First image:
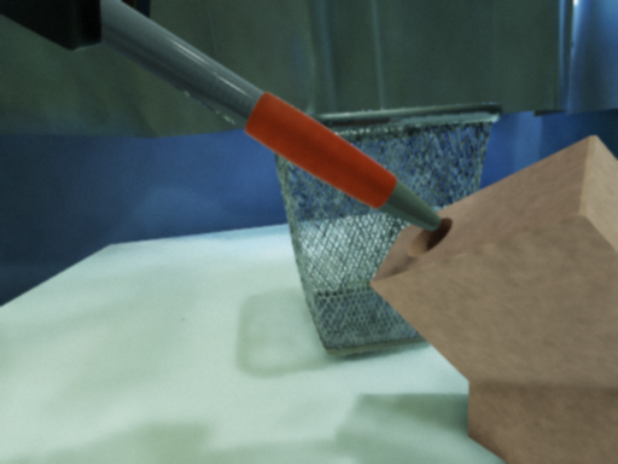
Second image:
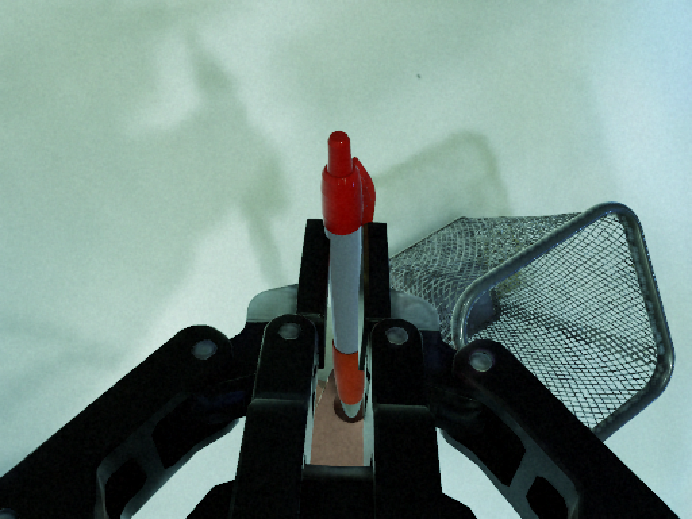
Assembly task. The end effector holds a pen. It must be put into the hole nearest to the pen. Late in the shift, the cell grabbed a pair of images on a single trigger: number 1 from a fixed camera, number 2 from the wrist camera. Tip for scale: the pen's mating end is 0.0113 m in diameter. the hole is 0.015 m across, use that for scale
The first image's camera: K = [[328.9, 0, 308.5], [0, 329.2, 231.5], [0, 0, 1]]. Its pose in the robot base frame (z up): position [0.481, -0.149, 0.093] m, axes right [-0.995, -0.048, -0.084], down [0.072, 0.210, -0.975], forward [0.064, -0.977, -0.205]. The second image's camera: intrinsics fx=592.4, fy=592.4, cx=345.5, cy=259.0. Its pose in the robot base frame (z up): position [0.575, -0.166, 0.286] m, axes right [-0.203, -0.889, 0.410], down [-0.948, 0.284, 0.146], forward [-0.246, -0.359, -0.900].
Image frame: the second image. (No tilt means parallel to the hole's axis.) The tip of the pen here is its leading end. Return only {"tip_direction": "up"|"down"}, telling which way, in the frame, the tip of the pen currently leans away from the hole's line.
{"tip_direction": "down"}
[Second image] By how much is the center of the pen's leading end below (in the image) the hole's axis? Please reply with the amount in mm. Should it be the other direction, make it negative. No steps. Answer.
3.9
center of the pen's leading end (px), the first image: [436, 224]
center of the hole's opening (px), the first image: [429, 237]
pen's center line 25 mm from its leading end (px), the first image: [359, 176]
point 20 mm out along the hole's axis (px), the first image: [379, 186]
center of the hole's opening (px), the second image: [350, 405]
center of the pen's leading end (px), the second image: [351, 413]
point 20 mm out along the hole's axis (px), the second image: [360, 390]
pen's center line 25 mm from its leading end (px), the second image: [350, 384]
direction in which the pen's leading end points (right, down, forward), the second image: [0.03, 0.65, 0.76]
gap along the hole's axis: 1.9 mm
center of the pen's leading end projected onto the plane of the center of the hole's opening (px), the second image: [350, 414]
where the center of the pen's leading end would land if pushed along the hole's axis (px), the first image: [441, 229]
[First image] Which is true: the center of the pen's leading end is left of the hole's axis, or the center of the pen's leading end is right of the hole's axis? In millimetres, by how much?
3.6 mm right
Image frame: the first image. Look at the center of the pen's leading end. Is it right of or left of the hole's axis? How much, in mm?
3.6 mm right
